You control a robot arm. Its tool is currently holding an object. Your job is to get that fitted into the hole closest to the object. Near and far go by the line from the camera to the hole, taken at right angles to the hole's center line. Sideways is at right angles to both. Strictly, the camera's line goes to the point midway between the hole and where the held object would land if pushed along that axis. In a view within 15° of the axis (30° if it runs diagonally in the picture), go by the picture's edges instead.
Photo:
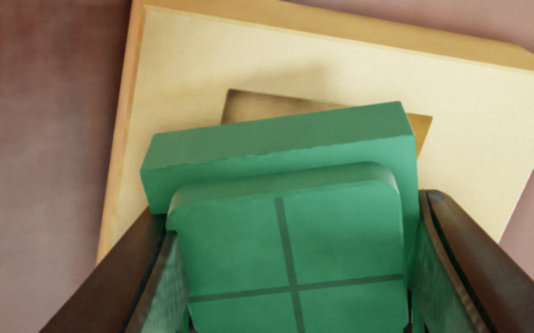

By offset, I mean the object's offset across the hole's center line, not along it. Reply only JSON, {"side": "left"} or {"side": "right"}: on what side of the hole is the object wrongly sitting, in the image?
{"side": "left"}

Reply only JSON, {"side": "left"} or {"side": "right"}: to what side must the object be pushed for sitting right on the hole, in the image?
{"side": "right"}

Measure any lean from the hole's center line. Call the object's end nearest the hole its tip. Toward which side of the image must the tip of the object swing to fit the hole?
Left

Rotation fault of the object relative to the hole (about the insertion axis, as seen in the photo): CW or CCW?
CCW

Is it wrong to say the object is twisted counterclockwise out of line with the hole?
No

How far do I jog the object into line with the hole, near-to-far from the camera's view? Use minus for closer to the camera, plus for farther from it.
+13 mm

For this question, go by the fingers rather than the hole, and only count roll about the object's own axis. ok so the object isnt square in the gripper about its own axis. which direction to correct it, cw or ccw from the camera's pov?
cw

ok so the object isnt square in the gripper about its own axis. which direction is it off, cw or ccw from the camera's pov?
ccw

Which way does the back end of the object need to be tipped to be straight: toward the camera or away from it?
The back end needs to be tipped away from the camera.
